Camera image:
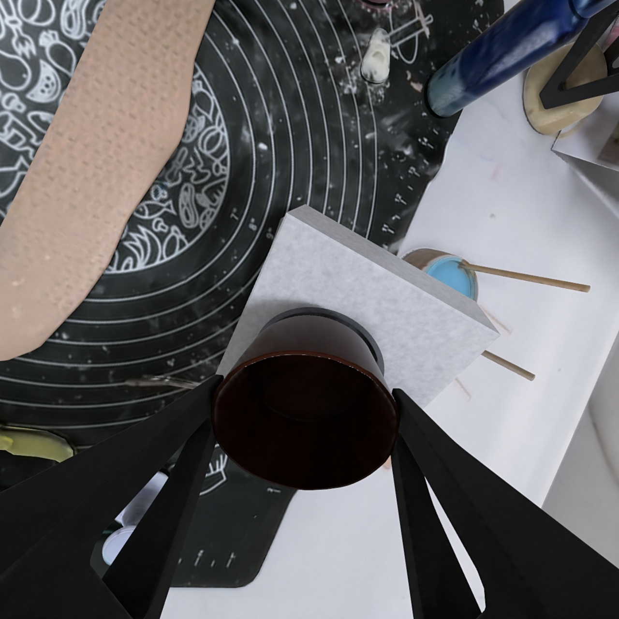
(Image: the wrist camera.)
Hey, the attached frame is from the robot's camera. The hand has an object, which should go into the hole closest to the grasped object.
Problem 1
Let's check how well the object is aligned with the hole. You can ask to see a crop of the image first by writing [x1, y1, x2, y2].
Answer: [210, 160, 480, 430]
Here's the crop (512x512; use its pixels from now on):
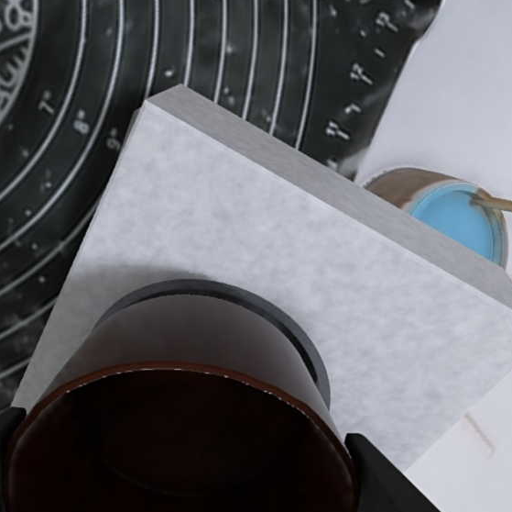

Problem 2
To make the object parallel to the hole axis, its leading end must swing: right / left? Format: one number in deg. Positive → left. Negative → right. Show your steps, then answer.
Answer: Leading end at (189, 400)
30 mm back along its center line: (178, 504)
If it were straight, that would be at (155, 502)
The difference has a component of 22.6 px right
At about 5.54 px/mm, that's 22.6 / 5.54 = 4.1 mm
Its rear end leans asin(4.1 / 30) = 8° that way, so its leading end points left
So: -8

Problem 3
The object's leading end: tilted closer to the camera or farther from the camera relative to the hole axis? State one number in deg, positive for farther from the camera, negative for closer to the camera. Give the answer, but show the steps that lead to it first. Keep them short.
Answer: If it were straight, the object would be seen about 39° from end-on
It's seen about 38° from end-on
Its rear end leans 39 - 38 = 1° closer to the camera, so its leading end points farther from the camera
So: +1

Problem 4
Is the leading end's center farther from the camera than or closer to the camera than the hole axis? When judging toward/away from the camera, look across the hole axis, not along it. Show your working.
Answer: Leading end at (189, 400), hole at (200, 393)
Gap along the axis ≈ 16.2 mm
Pushed straight in, it lands at (202, 362)
Its miss has a component of 29.9 px closer to the camera
Scale that way ≈ 3.11 px/mm
Offset = 29.9 / 3.11 = 9.6 mm
So: closer

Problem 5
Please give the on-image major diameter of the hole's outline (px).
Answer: 233 px

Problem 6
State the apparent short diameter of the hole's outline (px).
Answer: 186 px

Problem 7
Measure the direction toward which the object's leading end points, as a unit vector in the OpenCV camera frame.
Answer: [0.07, -0.43, 0.90]

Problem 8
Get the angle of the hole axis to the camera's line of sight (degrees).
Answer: 38 degrees

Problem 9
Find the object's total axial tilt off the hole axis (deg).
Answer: 8 degrees
